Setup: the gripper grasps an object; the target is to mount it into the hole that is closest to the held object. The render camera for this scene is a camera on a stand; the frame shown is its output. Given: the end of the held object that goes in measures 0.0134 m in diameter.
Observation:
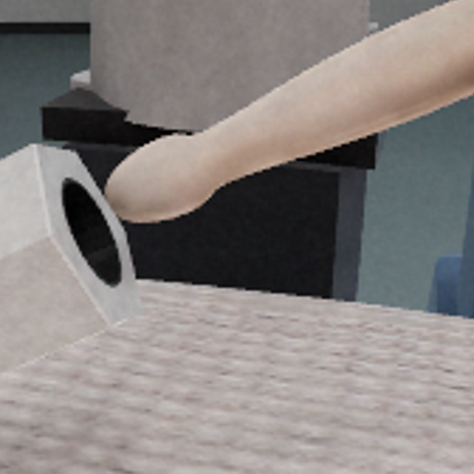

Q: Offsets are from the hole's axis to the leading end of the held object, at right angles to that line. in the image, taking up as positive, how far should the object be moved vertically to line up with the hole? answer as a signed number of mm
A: -3.0 mm
